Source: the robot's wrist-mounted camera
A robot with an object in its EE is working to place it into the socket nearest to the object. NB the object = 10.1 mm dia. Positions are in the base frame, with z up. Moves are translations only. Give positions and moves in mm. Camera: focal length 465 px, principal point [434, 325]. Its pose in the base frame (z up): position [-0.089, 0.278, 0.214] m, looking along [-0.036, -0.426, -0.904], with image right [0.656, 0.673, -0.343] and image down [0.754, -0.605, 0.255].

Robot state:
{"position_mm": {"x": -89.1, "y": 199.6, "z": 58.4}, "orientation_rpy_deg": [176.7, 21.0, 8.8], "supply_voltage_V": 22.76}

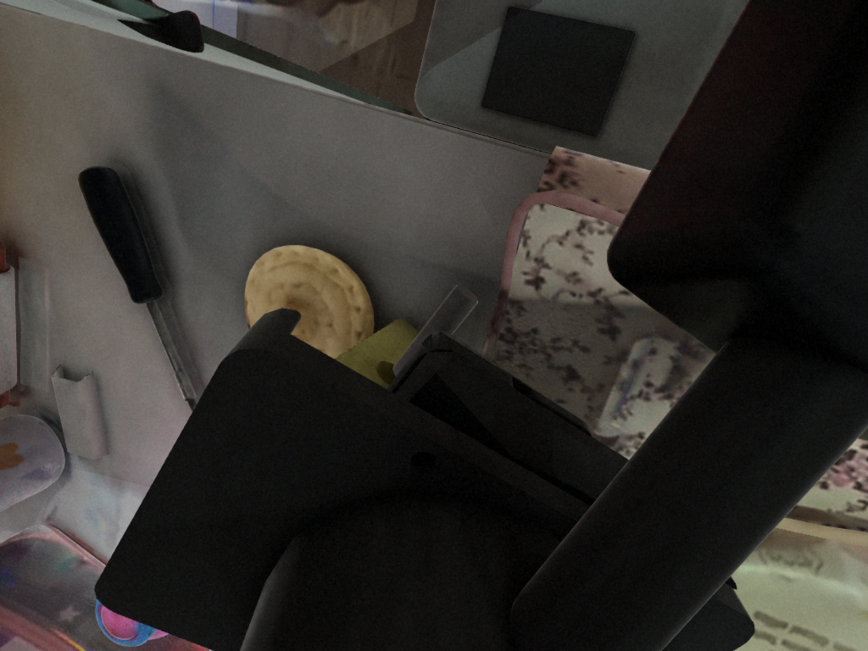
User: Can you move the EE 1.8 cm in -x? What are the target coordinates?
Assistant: {"x": -107.1, "y": 199.6, "z": 58.4}
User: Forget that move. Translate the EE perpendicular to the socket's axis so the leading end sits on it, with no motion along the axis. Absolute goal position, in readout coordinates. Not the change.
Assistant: {"x": -93.8, "y": 198.9, "z": 50.7}
